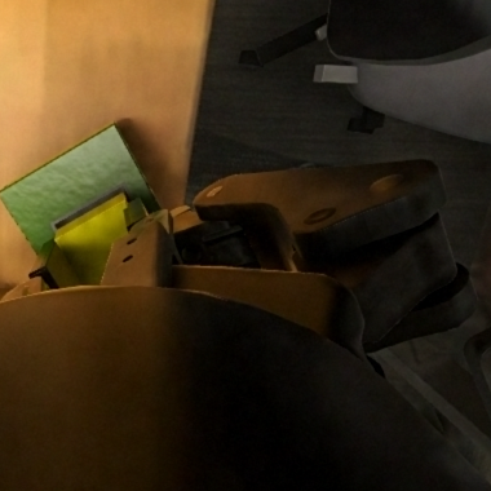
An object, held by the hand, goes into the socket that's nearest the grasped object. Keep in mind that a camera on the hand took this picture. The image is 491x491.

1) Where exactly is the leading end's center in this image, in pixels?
(104, 240)
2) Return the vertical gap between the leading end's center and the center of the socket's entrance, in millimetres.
5.7 mm
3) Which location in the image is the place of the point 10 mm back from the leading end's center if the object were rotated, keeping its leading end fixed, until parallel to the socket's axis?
(103, 247)
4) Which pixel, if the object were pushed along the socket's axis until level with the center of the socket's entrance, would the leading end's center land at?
(104, 236)
